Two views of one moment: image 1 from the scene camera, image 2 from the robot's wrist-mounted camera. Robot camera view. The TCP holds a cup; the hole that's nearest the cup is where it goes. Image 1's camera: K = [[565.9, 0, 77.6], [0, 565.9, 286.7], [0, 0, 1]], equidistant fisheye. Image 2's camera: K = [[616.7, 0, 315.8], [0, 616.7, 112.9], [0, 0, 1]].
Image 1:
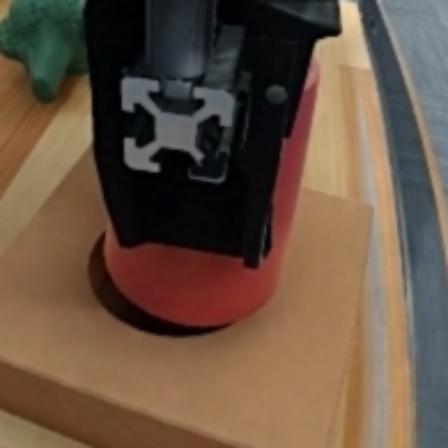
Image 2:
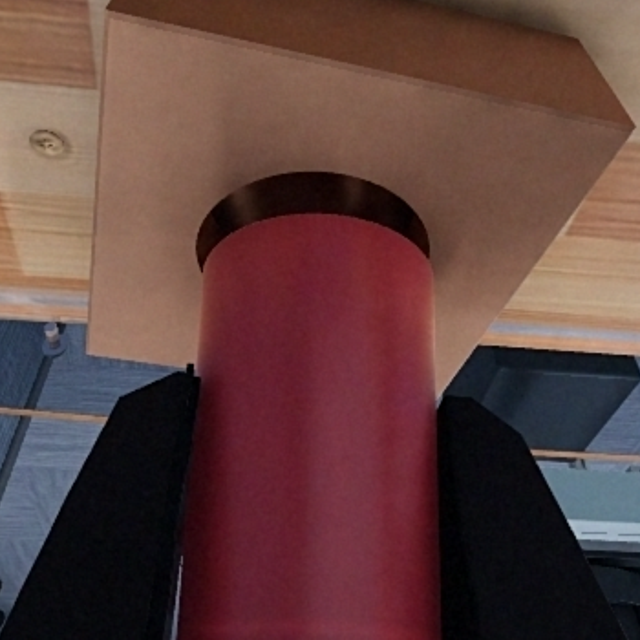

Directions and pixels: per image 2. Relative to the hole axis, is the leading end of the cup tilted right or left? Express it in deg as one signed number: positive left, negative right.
-1

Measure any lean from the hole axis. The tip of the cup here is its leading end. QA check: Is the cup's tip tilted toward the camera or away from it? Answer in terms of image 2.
The tip is tilted 6° toward the camera.

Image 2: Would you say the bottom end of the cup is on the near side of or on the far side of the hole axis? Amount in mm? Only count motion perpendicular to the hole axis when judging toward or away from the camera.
Far side, 3.8 mm

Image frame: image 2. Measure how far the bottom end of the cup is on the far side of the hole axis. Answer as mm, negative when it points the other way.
3.8

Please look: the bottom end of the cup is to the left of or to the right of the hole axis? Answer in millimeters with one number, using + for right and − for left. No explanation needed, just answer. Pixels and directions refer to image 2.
1.0

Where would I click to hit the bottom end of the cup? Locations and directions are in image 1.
(194, 253)

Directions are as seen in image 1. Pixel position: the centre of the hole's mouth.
(177, 263)

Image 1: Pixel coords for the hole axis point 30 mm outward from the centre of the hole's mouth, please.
(179, 161)

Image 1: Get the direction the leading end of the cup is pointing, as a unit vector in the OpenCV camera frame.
[0.02, 0.63, 0.78]

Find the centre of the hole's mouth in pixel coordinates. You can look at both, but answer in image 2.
(312, 257)

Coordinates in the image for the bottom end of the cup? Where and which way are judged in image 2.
(317, 283)

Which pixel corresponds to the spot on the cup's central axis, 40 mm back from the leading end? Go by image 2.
(311, 541)

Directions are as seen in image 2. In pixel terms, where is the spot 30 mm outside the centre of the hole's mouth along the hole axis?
(311, 420)

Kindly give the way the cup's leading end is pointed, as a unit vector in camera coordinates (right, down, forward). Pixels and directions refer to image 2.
[0.02, -0.68, 0.73]

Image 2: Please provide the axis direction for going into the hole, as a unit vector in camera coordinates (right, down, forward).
[0.00, -0.60, 0.80]

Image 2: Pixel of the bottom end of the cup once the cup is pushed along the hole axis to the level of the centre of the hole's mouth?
(317, 270)

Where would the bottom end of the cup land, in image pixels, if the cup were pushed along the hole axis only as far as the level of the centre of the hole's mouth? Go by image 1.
(193, 262)
